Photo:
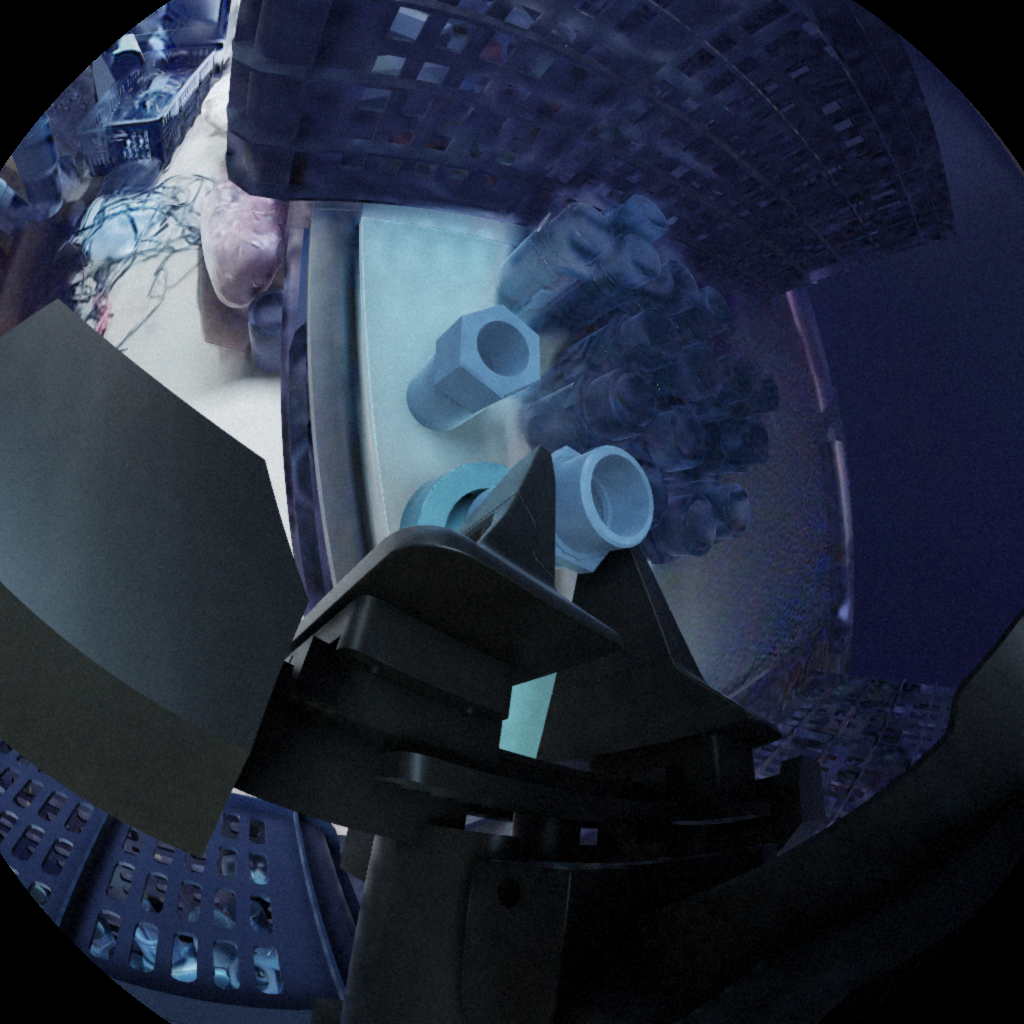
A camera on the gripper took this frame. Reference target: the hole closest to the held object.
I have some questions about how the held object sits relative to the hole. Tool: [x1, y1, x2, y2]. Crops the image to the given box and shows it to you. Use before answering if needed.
[380, 370, 700, 690]
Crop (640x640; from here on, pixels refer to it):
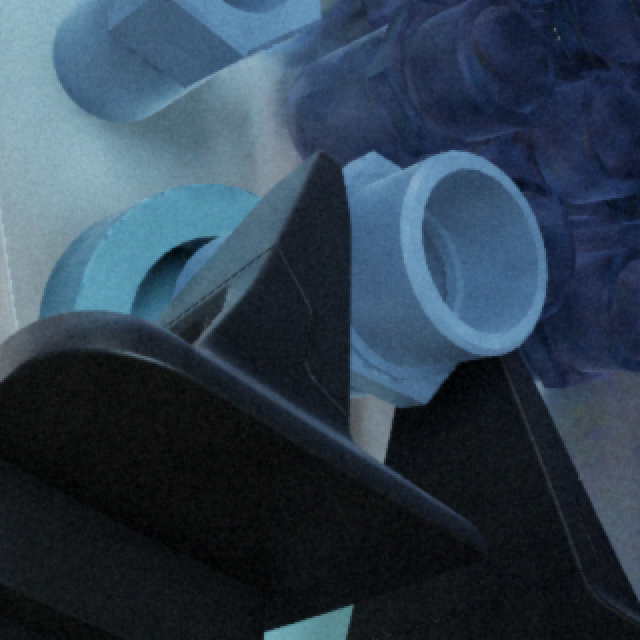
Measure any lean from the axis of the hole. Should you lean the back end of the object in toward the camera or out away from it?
toward
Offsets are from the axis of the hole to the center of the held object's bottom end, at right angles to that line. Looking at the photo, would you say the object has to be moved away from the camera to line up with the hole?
No
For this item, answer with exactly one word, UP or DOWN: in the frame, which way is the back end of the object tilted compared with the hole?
UP
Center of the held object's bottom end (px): (248, 322)
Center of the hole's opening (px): (218, 331)
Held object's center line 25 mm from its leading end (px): (334, 296)
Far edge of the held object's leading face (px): (320, 320)
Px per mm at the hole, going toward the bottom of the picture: 5.6
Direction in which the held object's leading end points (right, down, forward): [-0.53, 0.19, 0.83]
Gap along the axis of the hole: 5 mm
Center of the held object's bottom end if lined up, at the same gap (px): (232, 330)
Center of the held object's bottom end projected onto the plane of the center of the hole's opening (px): (234, 322)
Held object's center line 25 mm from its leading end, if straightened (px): (329, 318)
